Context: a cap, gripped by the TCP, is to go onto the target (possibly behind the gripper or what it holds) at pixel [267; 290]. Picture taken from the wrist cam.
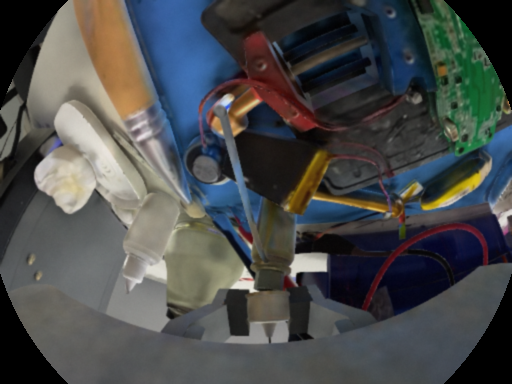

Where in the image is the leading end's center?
(267, 294)

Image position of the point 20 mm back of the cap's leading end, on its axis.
(269, 338)

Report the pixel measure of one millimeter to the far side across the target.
0.4

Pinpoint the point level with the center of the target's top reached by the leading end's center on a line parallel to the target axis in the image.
(268, 289)

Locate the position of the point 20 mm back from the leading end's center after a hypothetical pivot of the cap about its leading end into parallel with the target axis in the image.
(260, 338)

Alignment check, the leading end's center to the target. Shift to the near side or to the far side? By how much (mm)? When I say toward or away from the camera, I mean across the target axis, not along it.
Unclear from this view: somewhere between 5.0 mm to the near side and 7.0 mm to the far side. I'd look again from closer, or from another side.

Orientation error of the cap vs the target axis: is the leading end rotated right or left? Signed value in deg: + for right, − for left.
-10
